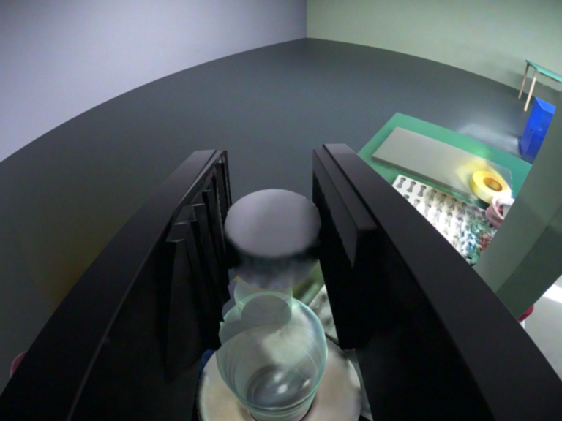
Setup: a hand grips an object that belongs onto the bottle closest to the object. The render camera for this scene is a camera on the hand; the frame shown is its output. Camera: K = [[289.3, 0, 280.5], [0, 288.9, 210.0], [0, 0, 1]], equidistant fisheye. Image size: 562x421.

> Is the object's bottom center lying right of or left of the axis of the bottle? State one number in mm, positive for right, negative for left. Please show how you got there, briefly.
Bottom at (274, 253), bottle at (262, 291)
Gap along the axis ≈ 30.1 mm
Pushed straight on, it lands at (277, 306)
Its miss has a component of 13.0 px right
Scale that way ≈ 2.72 px/mm
Offset = 13.0 / 2.72 = 4.8 mm
=> 4.8
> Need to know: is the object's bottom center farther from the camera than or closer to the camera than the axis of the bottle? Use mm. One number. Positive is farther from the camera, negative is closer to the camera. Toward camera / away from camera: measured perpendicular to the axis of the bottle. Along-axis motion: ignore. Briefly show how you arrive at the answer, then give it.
Bottom at (274, 253), bottle at (262, 291)
Gap along the axis ≈ 30.1 mm
Pushed straight on, it lands at (277, 306)
Its miss has a component of 16.3 px closer to the camera
Scale that way ≈ 2.3 px/mm
Offset = 16.3 / 2.3 = 7.1 mm
=> -7.1
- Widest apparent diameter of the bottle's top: 58 px
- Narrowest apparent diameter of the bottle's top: 49 px
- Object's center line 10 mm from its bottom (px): (273, 229)
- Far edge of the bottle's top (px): (261, 268)
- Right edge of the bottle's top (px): (292, 288)
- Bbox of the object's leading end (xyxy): [230, 222, 318, 291]
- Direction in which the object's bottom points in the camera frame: [0.01, 0.73, 0.68]
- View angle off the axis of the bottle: 33°
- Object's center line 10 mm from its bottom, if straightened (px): (272, 228)
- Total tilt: 1°
